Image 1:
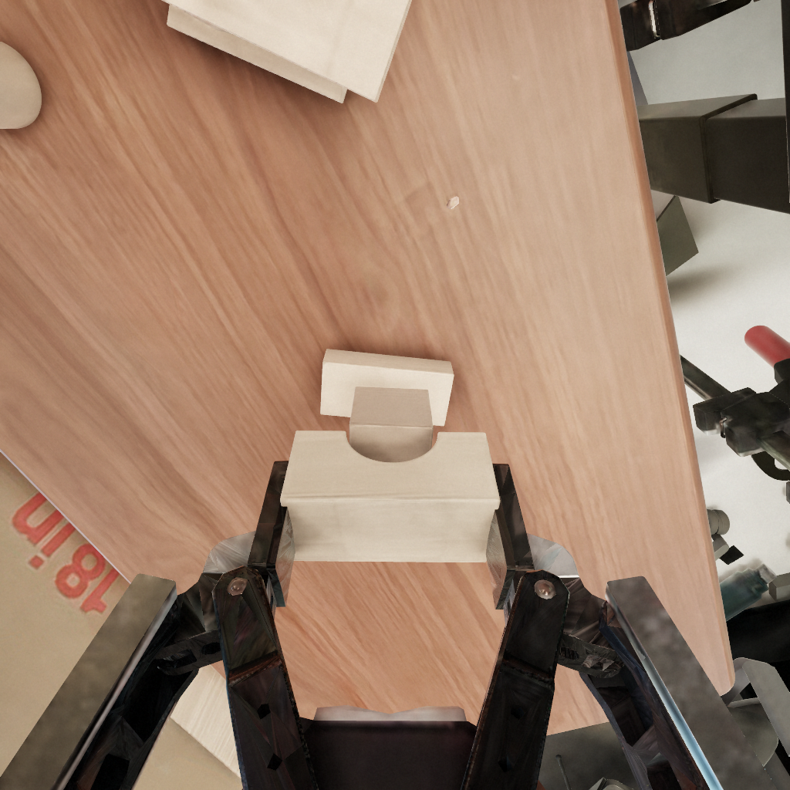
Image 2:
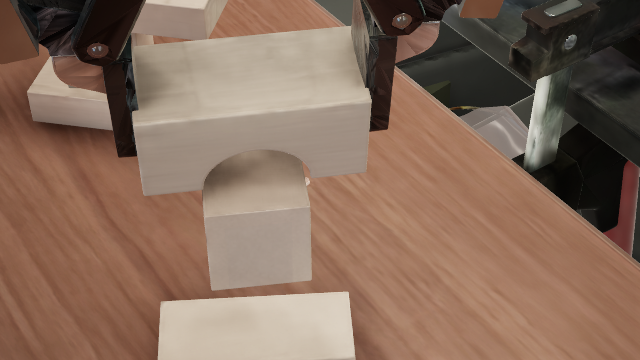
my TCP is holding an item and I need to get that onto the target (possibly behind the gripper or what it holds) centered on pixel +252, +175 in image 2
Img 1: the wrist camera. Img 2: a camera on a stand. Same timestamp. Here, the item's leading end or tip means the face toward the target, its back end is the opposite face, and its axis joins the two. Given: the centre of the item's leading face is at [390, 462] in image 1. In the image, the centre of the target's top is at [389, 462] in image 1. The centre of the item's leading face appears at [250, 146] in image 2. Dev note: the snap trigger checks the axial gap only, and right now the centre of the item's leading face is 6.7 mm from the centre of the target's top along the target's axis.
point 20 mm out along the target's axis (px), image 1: [389, 499]
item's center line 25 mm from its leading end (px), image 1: [390, 522]
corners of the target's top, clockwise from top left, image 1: [348, 424], [434, 427], [427, 497], [348, 494]
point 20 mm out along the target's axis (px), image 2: [248, 118]
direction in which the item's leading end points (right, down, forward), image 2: [-0.02, 0.65, 0.76]
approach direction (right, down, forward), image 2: [0.01, 0.76, 0.65]
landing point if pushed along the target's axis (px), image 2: [251, 164]
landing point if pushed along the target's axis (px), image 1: [390, 451]

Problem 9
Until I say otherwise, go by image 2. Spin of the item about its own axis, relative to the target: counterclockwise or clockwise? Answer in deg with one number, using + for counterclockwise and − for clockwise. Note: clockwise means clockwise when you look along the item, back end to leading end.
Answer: 1

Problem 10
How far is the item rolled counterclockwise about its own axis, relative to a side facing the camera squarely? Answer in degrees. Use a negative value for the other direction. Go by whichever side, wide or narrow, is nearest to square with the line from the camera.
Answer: 5

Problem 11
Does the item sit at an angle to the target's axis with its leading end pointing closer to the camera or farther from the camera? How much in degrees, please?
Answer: farther, 9 deg

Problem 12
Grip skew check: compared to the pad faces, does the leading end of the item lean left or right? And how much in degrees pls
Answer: 0 deg

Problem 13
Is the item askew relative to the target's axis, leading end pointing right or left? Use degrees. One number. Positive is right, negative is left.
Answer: -1

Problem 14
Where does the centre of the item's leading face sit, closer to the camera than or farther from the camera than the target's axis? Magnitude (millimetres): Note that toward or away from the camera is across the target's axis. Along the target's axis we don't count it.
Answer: farther, 4.8 mm

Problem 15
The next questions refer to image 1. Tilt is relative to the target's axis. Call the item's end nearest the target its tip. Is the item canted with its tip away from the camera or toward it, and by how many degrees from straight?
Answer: Tip toward the camera, 9°

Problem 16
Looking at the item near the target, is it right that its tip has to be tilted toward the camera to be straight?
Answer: No
